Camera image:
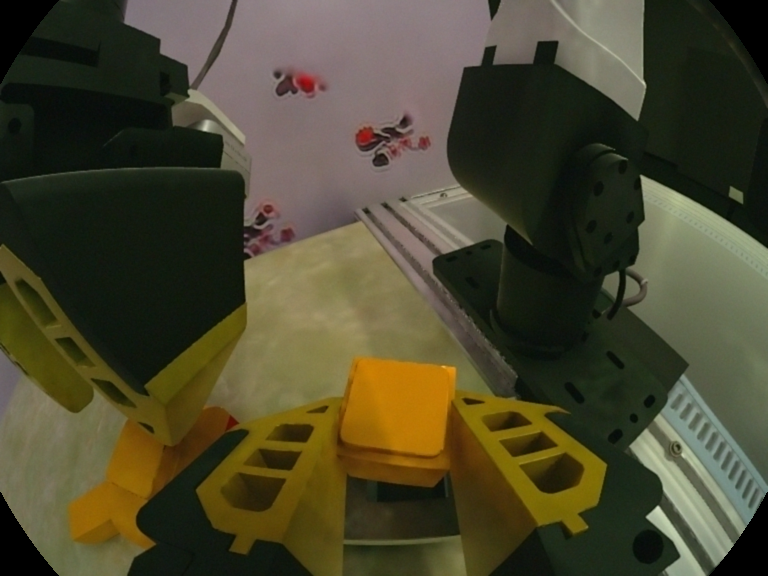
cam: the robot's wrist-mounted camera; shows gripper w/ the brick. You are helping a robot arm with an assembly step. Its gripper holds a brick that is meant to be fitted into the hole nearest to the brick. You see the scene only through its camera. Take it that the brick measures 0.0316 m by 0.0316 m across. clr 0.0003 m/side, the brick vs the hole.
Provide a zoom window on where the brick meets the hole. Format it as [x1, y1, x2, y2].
[290, 350, 490, 550]
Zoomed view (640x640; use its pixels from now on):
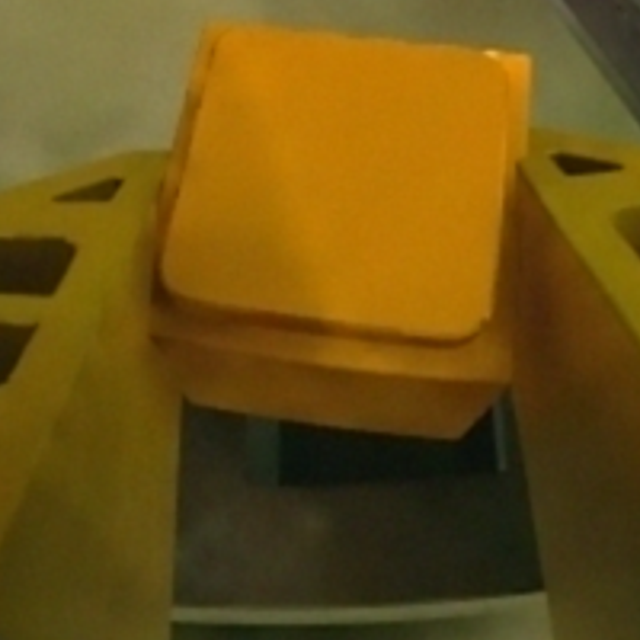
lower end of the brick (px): [343, 302]
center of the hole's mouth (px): [370, 366]
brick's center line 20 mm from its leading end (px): [343, 254]
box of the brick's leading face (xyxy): [190, 171, 483, 440]
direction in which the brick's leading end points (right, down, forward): [0.04, 0.71, 0.71]
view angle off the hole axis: 18°
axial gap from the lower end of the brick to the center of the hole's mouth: 12 mm
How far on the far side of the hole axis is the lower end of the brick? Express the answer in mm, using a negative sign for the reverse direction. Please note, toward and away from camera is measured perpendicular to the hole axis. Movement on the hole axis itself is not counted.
5
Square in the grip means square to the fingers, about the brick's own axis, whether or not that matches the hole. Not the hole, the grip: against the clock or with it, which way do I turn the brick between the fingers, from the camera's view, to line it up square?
against
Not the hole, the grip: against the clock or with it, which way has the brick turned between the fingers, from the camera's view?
with
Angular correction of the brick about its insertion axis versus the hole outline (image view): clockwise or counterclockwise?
counterclockwise
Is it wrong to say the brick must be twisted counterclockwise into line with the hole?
No
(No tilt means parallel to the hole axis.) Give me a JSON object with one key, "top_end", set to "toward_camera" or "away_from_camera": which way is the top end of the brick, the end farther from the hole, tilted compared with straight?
{"top_end": "toward_camera"}
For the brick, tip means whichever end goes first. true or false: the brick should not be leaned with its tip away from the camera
true
